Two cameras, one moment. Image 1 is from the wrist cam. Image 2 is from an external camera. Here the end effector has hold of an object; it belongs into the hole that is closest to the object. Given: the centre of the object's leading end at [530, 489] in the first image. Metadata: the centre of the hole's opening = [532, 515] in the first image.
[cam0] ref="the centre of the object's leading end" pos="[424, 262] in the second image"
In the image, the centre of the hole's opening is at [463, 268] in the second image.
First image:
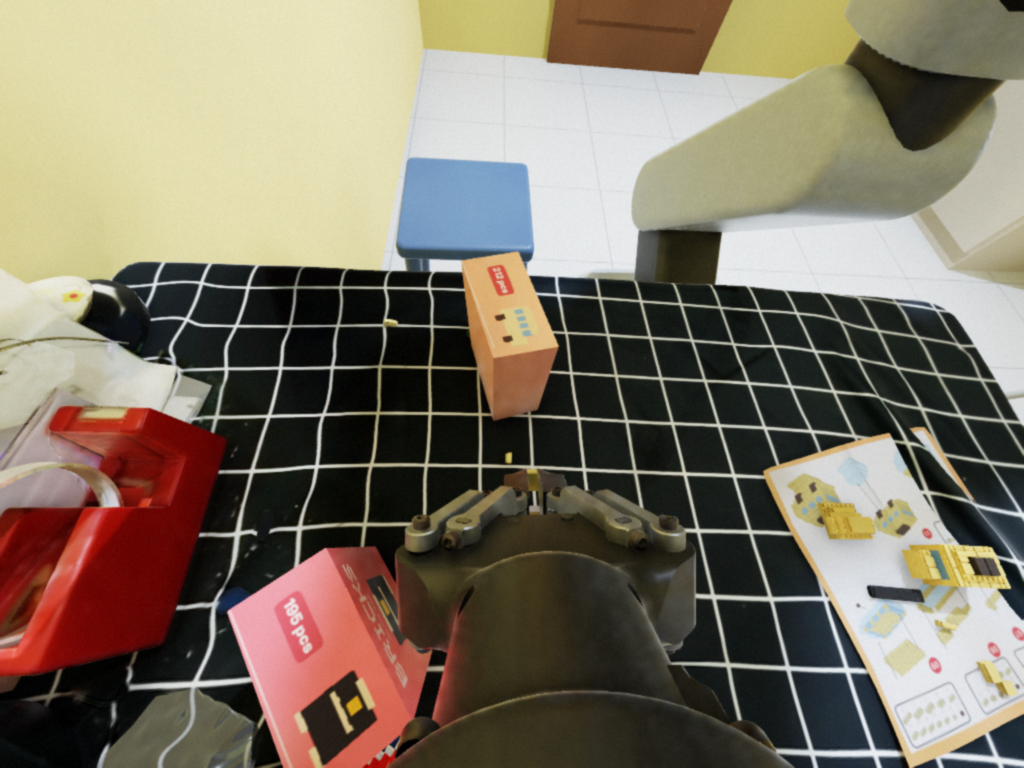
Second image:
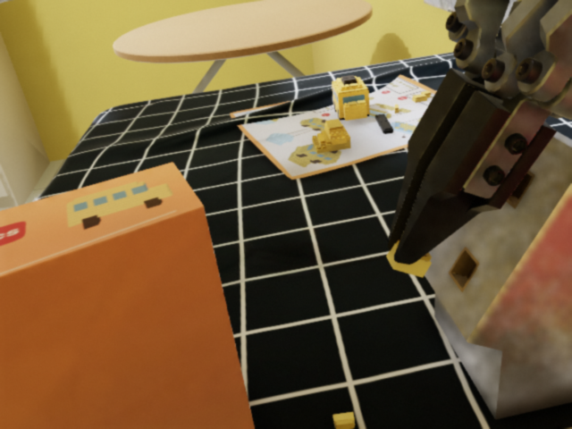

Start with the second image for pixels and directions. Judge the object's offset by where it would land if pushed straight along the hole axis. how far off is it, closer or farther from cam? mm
closer, 1 mm
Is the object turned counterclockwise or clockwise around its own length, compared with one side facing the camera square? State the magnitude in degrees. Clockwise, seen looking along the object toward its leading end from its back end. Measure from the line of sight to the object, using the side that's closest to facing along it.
clockwise, 25°
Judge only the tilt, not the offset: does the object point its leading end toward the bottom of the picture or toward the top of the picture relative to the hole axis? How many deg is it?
0°
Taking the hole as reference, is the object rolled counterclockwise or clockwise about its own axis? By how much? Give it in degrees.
0°
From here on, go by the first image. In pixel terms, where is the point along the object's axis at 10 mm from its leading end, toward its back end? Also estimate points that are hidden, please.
[531, 473]
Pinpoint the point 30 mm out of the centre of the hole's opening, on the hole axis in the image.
[534, 468]
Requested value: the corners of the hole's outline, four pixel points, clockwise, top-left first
[523, 512], [539, 512], [542, 519], [525, 519]
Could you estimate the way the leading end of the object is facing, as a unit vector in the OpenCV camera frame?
[-0.03, 1.00, 0.07]
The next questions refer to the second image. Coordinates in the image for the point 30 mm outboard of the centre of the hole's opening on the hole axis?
[389, 247]
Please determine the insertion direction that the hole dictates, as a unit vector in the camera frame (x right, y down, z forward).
[0.92, 0.27, 0.28]
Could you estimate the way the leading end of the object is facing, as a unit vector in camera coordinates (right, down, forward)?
[0.92, 0.27, 0.28]
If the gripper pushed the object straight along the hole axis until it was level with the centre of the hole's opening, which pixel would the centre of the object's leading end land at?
[464, 273]
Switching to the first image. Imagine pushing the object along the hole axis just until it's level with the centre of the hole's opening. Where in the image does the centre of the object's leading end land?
[530, 515]
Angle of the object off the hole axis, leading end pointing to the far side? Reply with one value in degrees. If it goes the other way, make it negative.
0
